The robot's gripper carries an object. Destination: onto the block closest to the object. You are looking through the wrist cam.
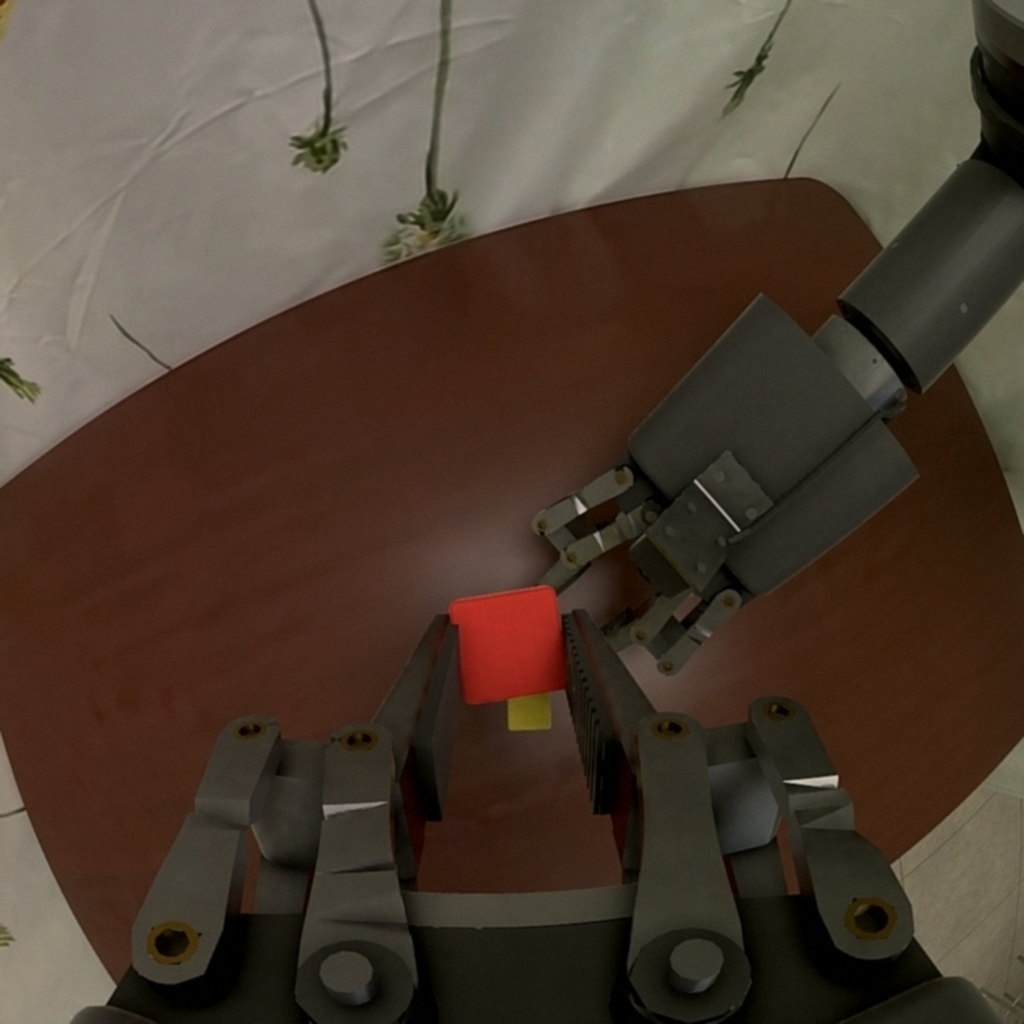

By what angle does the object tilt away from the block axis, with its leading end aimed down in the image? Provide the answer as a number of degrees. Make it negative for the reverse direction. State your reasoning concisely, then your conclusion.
Leading end at (509, 640)
10 mm back along its center line: (509, 644)
If it were straight, that would be at (509, 642)
The difference has a component of 2.1 px down in the image
At about 3.48 px/mm, that's 2.1 / 3.48 = 0.6 mm
Its rear end leans asin(0.6 / 10) = 3° that way, so its leading end points up in the image
=> -3
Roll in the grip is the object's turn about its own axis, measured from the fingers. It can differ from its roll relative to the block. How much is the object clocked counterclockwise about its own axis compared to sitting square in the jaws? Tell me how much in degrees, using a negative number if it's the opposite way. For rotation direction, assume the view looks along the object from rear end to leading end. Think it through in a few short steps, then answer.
Across its leading end, its midline runs from (461, 647) to (557, 632)
Square in the fingers, that would run from (460, 641) to (558, 638)
So it's rolled about 7° counterclockwise
=> 7
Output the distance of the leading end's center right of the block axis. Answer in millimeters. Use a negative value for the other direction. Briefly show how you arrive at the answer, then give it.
Leading end at (509, 640), block at (528, 687)
Gap along the axis ≈ 2.2 mm
Pushed straight on, it lands at (509, 639)
Its miss has a component of 18.7 px left
Scale that way ≈ 3.25 px/mm
Offset = 18.7 / 3.25 = 5.8 mm
=> -5.8
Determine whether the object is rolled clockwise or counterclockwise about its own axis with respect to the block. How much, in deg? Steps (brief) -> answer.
Across its leading end, its midline runs from (461, 647) to (557, 632)
Matched to the block, that would run from (460, 641) to (558, 638)
So it's rolled about 7° counterclockwise
=> Counterclockwise, 7°
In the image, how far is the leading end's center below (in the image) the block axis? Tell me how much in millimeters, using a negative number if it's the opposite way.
-14.9
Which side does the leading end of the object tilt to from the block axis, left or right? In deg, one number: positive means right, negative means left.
-1
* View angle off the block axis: 9°
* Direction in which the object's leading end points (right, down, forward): [0.00, 0.13, 0.99]
